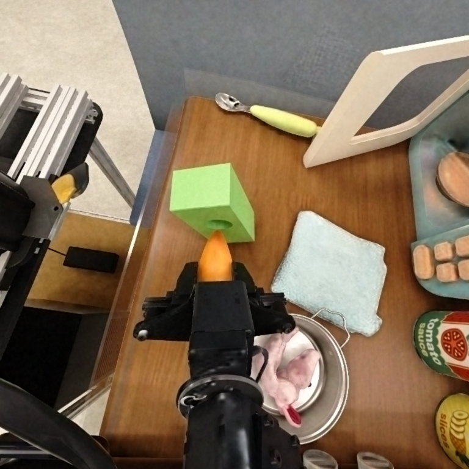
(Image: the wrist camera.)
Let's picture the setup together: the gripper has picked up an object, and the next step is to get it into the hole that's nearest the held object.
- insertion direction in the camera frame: [0.01, -0.96, 0.29]
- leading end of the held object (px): (217, 230)
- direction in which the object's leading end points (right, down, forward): [0.02, -0.96, 0.27]
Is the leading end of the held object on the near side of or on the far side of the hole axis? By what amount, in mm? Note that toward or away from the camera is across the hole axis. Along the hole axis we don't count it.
Hard to tell from this view: somewhere between 1 mm to the near side and 10 mm to the far side. I'd look again from closer, or from another side.
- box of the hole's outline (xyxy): [203, 219, 232, 229]
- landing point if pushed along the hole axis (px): (217, 227)
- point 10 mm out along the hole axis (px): (217, 235)
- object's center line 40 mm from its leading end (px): (215, 275)
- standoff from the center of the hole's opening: 3 mm
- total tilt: 1°
